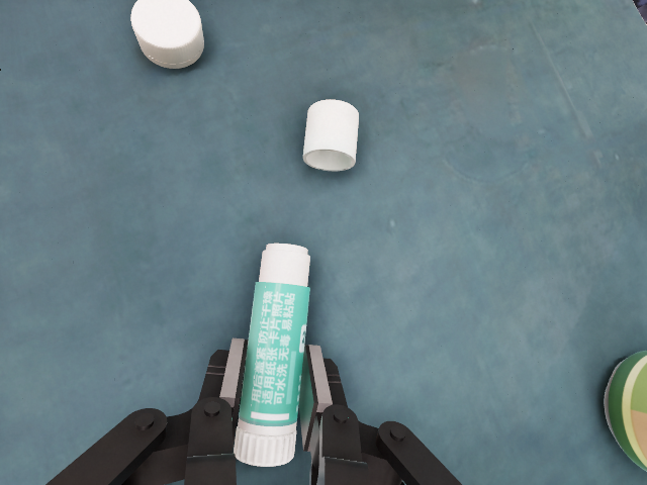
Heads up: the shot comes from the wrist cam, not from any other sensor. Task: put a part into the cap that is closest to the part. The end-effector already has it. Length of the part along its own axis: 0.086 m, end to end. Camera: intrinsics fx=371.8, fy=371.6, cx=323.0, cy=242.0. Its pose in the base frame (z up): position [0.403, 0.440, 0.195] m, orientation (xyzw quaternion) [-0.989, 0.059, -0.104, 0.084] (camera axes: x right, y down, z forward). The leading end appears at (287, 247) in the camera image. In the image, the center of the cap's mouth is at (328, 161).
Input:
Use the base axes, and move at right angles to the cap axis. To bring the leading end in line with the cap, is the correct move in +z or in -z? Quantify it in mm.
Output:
+z, 1.0 mm
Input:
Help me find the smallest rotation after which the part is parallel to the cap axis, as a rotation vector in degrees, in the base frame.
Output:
[0, 0, 0]
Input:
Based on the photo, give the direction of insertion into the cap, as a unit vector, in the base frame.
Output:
[0.23, 0.97, 0.00]
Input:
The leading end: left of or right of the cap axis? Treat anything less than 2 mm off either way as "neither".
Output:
Left
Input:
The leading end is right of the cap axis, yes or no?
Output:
No
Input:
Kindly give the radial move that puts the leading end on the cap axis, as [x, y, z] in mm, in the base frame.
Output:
[14.5, -3.4, 1.0]
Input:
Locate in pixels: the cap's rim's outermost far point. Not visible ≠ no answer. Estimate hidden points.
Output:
(327, 169)
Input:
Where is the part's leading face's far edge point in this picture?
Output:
(287, 250)
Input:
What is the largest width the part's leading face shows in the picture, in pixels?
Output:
42 px
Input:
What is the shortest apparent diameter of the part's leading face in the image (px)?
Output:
7 px
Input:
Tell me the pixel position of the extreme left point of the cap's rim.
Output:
(306, 158)
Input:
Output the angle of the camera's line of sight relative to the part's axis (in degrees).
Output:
80 deg
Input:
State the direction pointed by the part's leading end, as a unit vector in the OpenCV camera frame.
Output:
[0.09, -0.98, 0.19]
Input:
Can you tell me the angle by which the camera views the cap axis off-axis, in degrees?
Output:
66 deg
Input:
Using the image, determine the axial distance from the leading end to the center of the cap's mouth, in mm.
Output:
43.9 mm
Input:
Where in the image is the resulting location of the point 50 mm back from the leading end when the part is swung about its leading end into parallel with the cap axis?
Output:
(274, 363)
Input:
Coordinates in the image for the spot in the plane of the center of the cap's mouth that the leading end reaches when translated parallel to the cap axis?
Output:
(297, 156)
